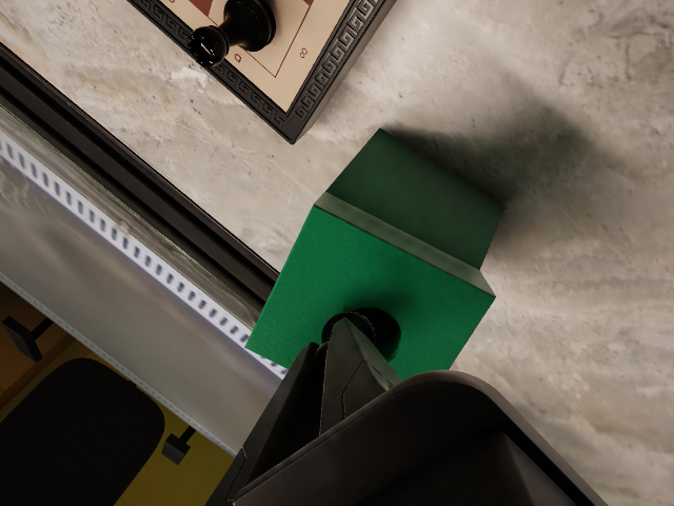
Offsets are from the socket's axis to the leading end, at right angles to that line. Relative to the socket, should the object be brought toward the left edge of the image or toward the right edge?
It should be brought toward the right edge.
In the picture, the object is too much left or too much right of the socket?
Too much left
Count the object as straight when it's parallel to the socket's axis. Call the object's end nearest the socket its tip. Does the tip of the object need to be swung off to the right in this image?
No.
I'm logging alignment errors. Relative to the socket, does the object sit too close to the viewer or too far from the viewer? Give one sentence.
It sits too close to the viewer.
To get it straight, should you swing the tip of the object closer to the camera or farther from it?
closer
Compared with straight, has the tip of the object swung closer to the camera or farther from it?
farther
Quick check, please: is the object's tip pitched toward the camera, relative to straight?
No
